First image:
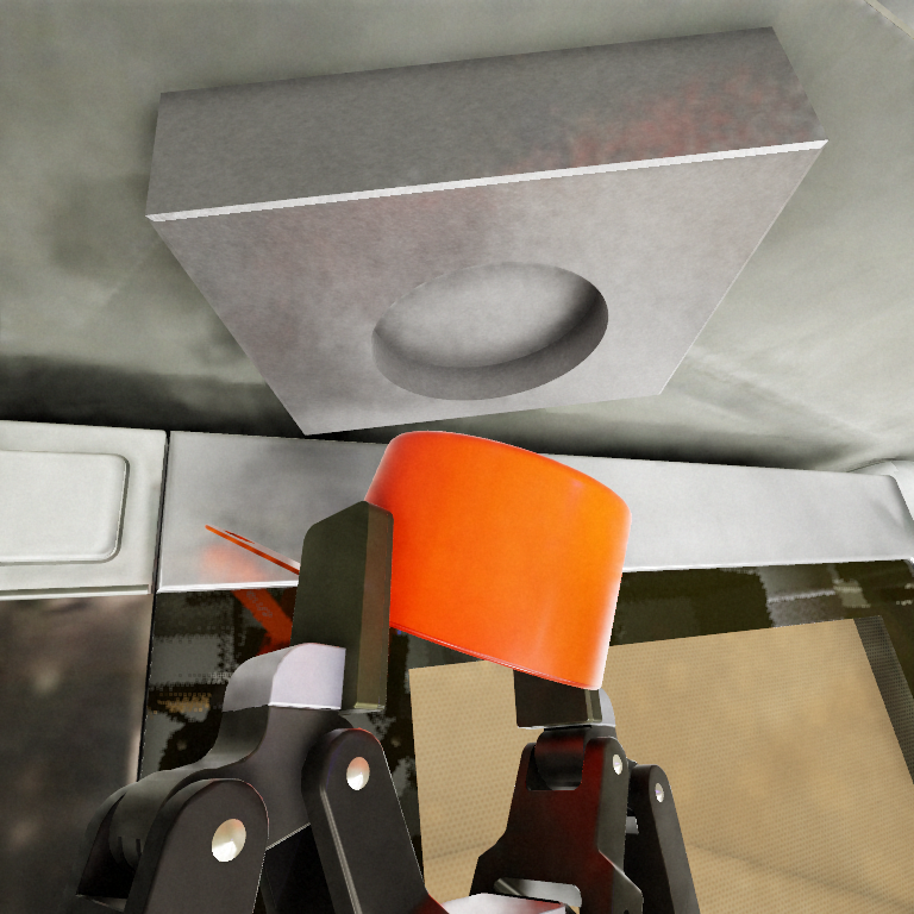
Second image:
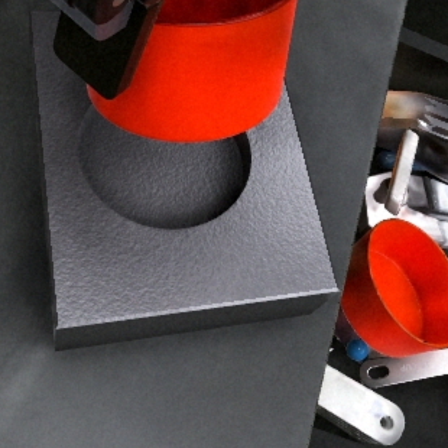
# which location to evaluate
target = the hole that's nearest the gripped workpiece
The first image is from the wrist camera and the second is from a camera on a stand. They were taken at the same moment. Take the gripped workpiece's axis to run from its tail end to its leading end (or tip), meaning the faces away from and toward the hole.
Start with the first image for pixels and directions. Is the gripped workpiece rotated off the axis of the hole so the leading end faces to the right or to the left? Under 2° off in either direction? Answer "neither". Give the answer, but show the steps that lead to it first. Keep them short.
Leading end at (507, 478)
30 mm back along its center line: (471, 598)
If it were straight, that would be at (526, 603)
The difference has a component of 55.1 px to the left
At about 4.35 px/mm, that's 55.1 / 4.35 = 12.7 mm
Its tail end leans asin(12.7 / 30) = 25° that way, so its leading end points to the right
So: Right
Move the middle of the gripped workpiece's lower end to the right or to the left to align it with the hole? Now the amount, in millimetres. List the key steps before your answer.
Leading end at (507, 478), hole at (489, 344)
Gap along the axis ≈ 39.0 mm
Pushed straight in, it lands at (487, 344)
Its miss has a component of 1.9 px to the left
Scale that way ≈ 3.68 px/mm
Offset = 1.9 / 3.68 = 0.5 mm
So: Right, 0.5 mm
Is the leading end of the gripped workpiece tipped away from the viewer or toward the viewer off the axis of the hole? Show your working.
If it were straight, the gripped workpiece would be seen about 72° from end-on
It's seen about 76° from end-on
Its tail end leans 76 - 72 = 4° away from the viewer, so its leading end points toward the viewer
So: Toward
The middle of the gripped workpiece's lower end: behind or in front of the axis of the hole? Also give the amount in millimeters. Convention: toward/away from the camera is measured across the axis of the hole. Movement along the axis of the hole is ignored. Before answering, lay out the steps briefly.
The first image: leading end at (507, 478), hole at (489, 344)
The second image: leading end at (185, 88), hole at (167, 148)
Let g be the gap along the axis, d the offset away from the first image's camera, and s the offset to the right in the first image
s ≈ -0.5 mm
In the first image it looks 32.8 mm out along the axis: 0.84 g + 0.54 d = 32.8
In the second image it looks 0.0 mm across the axis (right is positive): -0.87 d + 0.49 s = 0.0
Solving: g = 39.2 mm, d = -0.3 mm
So: In front, 0.3 mm
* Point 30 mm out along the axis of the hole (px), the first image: (504, 445)
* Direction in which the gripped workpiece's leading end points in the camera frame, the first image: [0.31, -0.92, 0.24]
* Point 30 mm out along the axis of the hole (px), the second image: (180, 105)
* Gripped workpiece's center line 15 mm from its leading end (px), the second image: (185, 46)
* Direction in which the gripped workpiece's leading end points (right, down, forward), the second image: [-0.07, 0.75, 0.66]
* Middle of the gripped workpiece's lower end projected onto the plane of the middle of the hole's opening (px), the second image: (167, 147)
